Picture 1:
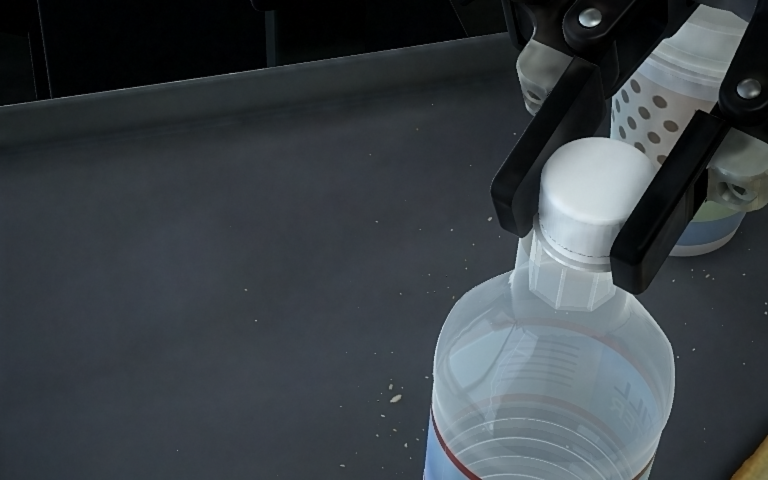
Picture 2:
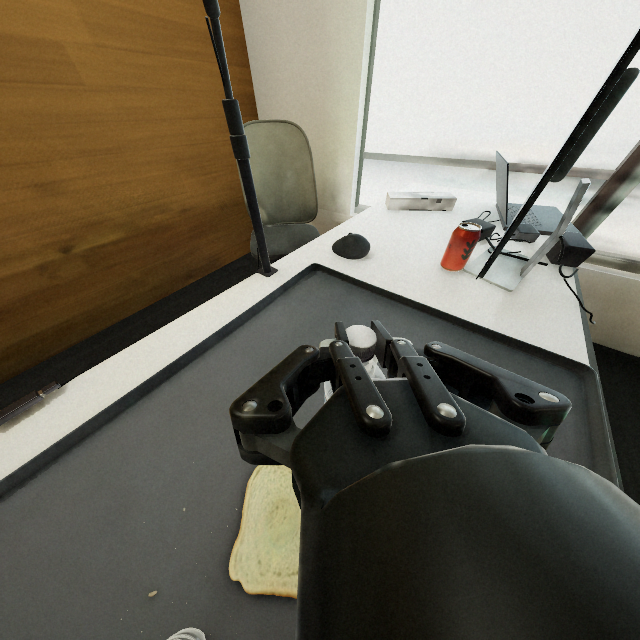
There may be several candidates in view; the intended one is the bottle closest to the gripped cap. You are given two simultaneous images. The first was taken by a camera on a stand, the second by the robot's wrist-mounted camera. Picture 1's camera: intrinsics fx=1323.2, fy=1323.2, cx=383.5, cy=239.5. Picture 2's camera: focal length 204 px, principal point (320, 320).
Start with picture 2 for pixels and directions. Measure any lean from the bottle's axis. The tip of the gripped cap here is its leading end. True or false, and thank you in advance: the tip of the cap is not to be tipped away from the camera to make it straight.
False
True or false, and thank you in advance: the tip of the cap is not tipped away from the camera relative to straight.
True
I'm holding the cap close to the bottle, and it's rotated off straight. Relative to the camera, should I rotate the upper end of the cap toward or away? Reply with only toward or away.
toward
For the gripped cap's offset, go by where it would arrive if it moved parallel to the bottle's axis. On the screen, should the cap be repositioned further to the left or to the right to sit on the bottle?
It should be repositioned further to the right.
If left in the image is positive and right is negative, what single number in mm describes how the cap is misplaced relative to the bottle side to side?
+3.7 mm
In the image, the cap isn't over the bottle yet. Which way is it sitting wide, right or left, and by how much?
Left, 3.7 mm
